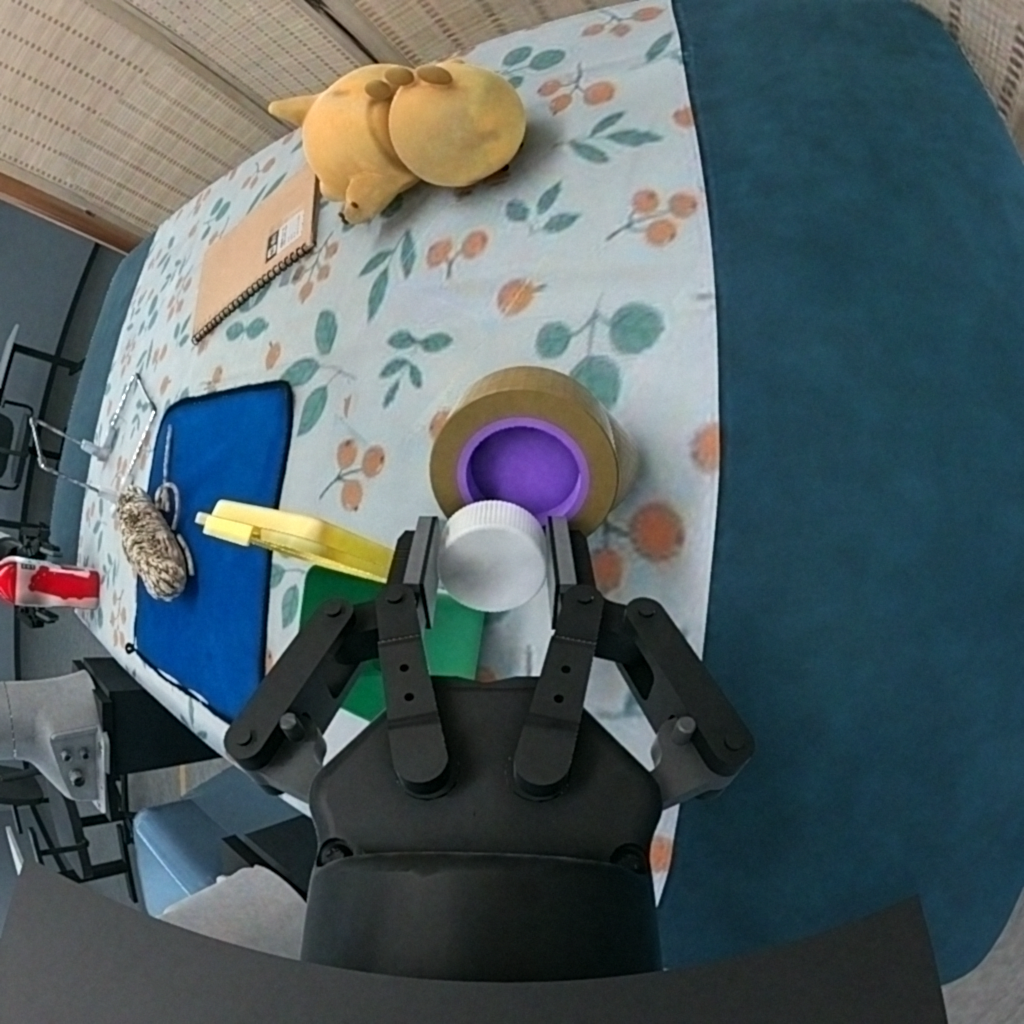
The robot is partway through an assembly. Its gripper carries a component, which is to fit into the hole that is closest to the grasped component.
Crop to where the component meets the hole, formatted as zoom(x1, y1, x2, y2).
zoom(340, 320, 660, 640)
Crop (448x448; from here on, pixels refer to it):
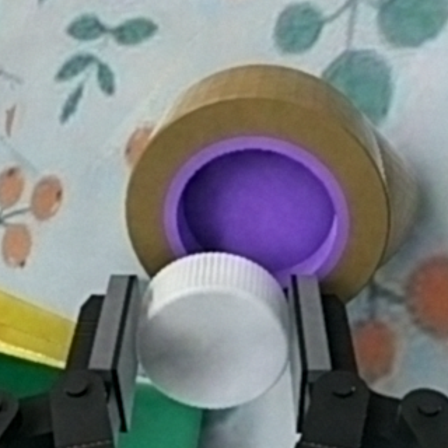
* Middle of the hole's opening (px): (255, 223)
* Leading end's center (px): (214, 316)
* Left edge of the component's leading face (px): (141, 304)
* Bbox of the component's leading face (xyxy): [141, 252, 288, 372]
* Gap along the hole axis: 2 mm
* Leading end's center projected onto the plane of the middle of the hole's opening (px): (215, 310)
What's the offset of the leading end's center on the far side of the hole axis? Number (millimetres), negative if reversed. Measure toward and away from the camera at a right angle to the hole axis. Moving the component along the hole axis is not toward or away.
29
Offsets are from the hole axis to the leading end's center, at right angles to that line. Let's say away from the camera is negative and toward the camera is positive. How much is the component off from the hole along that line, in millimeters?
-29 mm
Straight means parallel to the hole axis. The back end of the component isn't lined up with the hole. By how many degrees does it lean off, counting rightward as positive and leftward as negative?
+6.0°
